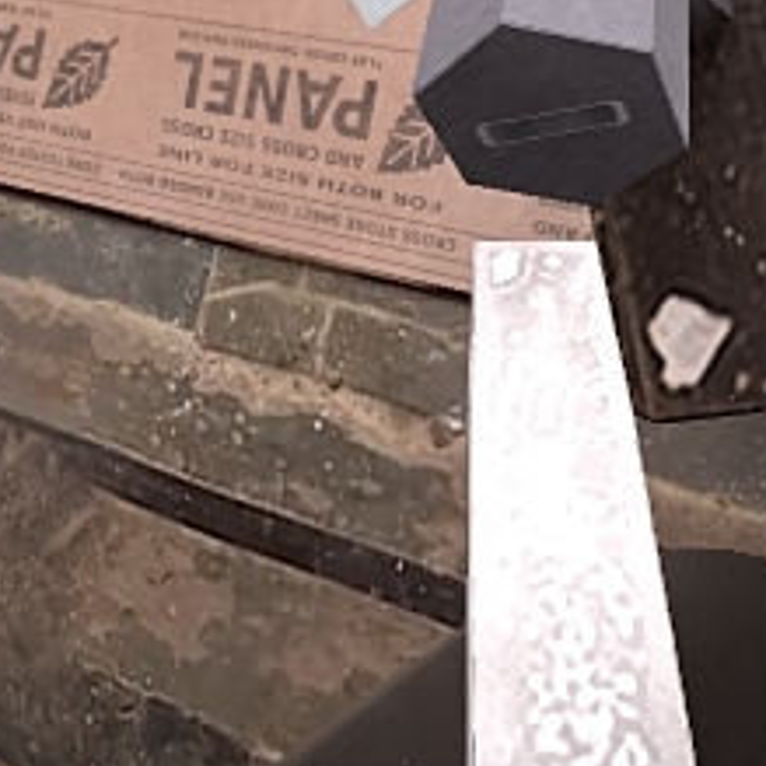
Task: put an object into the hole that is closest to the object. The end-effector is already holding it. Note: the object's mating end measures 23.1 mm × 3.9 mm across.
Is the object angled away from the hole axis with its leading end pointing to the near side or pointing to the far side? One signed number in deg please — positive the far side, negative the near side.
-1

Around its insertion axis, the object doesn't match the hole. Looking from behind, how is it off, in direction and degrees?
Clockwise by 27°

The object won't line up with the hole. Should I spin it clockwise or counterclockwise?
Spin it 27° counterclockwise.

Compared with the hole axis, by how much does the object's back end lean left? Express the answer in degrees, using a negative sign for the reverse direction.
-10

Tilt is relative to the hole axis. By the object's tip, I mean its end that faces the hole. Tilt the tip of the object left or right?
Right

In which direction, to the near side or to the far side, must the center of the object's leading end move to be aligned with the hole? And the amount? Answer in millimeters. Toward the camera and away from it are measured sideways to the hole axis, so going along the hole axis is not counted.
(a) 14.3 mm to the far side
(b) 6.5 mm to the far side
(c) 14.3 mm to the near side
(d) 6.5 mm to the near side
b

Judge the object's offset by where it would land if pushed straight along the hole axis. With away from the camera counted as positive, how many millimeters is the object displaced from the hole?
-6.5 mm
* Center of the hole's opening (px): [551, 124]
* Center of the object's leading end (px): [535, 246]
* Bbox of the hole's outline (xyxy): [484, 103, 620, 143]
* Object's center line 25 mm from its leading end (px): [548, 391]
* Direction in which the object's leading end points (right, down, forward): [-0.10, -0.79, 0.61]
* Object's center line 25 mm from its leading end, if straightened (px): [519, 388]
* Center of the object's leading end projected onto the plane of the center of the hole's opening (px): [550, 99]
